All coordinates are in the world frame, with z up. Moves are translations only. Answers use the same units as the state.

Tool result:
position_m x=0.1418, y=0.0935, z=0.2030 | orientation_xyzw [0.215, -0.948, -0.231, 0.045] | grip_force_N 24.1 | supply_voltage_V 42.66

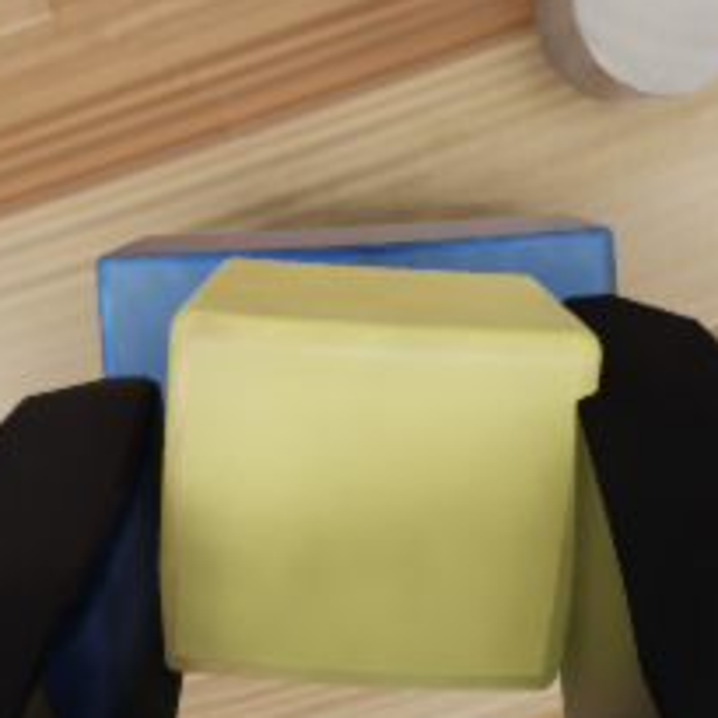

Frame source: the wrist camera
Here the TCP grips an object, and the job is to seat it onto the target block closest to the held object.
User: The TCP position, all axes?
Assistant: x=0.1418, y=0.0935, z=0.2030

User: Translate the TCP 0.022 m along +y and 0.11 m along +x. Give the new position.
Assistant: x=0.2518, y=0.1155, z=0.2030
